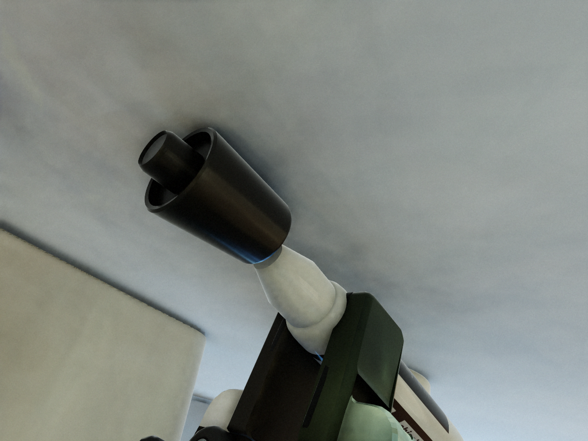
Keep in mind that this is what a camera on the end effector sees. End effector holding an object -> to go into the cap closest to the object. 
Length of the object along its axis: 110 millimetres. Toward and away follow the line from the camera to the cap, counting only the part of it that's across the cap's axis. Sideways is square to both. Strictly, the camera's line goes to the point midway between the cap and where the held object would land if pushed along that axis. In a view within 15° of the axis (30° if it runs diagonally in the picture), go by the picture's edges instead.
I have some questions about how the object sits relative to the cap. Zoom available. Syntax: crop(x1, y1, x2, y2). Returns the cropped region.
crop(160, 150, 340, 330)
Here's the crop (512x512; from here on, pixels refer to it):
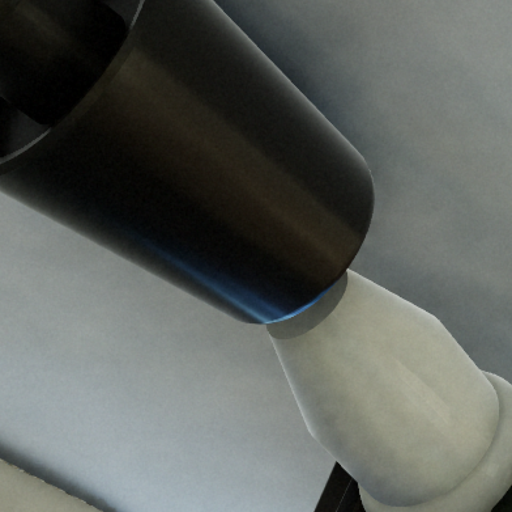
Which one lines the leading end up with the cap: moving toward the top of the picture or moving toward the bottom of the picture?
up
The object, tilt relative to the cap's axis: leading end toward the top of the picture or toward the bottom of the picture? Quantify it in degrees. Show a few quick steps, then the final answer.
Leading end at [306, 299]
20 mm back along its center line: [435, 444]
If it were straight, that would be at [449, 402]
The difference has a component of 41.2 px toward the bottom of the picture
At about 11.24 px/mm, that's 41.2 / 11.24 = 3.7 mm
Its rear end leans asin(3.7 / 20) = 11° that way, so its leading end points toward the top of the picture
Answer: up, 11 degrees
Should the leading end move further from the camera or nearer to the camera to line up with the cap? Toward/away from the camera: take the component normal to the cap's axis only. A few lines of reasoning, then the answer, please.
Leading end at [306, 299], cap at [296, 234]
Gap along the axis ≈ 6.1 mm
Pushed straight in, it lands at [254, 262]
Its miss has a component of 16.8 px further from the camera
Scale that way ≈ 7.41 px/mm
Offset = 16.8 / 7.41 = 2.3 mm
Answer: nearer
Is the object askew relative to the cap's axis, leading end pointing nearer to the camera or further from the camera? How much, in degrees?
further, 6 degrees
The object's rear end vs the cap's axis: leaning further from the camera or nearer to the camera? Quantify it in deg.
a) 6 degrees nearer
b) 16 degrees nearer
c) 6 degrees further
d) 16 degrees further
a
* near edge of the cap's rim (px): [345, 268]
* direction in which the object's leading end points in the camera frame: [-0.54, -0.68, -0.49]
